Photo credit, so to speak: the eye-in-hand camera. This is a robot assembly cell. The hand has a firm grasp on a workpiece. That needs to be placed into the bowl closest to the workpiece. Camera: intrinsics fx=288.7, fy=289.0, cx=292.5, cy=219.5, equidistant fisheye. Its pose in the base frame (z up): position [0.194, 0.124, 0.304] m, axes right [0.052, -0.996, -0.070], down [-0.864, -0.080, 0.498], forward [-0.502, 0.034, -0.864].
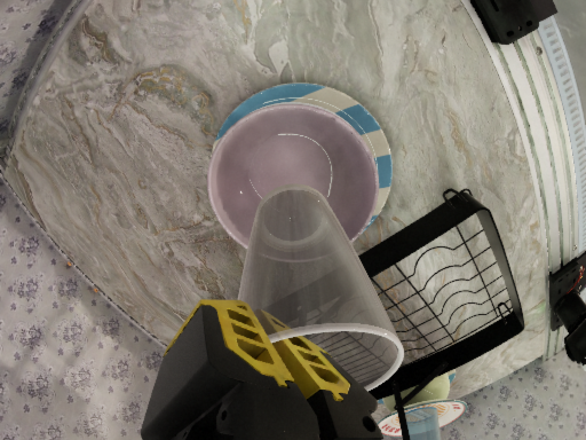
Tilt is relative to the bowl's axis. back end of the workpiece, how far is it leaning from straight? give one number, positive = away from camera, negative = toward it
+3°
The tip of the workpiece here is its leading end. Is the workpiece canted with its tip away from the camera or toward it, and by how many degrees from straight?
Tip toward the camera, 3°
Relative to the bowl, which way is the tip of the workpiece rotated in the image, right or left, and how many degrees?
Left, 9 degrees
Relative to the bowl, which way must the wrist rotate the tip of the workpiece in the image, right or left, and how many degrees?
Right, 9 degrees
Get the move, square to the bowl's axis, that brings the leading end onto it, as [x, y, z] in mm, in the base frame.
[10.3, 3.7, 0.0]
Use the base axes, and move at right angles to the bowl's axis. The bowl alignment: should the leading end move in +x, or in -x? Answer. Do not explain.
+x
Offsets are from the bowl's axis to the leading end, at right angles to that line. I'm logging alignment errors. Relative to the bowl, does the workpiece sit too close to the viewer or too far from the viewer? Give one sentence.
It sits too far from the viewer.
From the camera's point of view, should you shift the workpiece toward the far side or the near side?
The near side
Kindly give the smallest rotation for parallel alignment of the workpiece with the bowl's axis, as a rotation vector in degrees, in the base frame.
[-9, 3, 0]
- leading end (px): [293, 216]
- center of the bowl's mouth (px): [291, 193]
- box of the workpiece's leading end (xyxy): [256, 183, 329, 245]
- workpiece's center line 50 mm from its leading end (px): [299, 256]
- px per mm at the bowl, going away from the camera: 1.0
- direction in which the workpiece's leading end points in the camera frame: [-0.08, -0.55, 0.83]
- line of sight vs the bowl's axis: 25 degrees
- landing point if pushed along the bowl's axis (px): [294, 204]
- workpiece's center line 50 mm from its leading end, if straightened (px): [288, 252]
